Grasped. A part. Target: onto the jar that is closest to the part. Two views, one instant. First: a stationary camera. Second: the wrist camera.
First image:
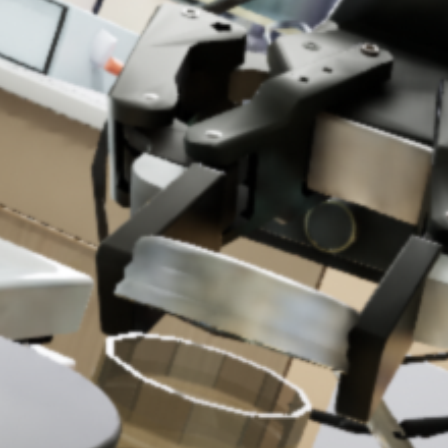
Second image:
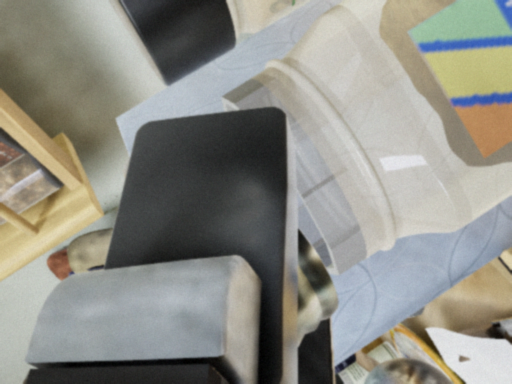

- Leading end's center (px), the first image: (235, 336)
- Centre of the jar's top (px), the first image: (211, 373)
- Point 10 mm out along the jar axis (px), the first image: (229, 323)
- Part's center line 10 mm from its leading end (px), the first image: (254, 285)
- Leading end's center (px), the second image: (248, 220)
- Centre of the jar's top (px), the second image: (277, 187)
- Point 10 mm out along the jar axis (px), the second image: (231, 217)
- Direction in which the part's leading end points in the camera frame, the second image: [0.73, -0.63, 0.27]
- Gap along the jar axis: 7.7 mm
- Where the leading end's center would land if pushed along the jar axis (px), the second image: (283, 197)
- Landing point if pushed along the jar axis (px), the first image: (221, 374)

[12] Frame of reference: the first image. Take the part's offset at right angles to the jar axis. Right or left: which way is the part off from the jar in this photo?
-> It's off to the right.

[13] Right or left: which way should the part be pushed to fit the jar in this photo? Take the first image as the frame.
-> It should be pushed to the left.

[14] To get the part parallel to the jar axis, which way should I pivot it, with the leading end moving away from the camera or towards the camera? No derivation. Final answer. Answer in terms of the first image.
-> Away

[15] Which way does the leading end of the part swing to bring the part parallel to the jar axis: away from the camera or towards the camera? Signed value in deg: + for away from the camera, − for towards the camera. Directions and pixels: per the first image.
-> 14

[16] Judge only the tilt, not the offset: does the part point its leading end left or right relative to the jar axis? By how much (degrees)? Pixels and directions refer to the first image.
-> Left, 1 deg

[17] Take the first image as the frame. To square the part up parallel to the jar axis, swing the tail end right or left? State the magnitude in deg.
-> Left, 1 deg

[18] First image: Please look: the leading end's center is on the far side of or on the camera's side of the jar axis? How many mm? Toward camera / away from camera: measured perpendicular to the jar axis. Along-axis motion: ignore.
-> Far side, 1.4 mm

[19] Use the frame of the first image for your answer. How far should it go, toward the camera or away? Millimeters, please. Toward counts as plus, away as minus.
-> +1.4 mm

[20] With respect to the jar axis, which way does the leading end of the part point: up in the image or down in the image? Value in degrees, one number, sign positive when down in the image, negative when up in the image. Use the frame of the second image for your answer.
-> -9
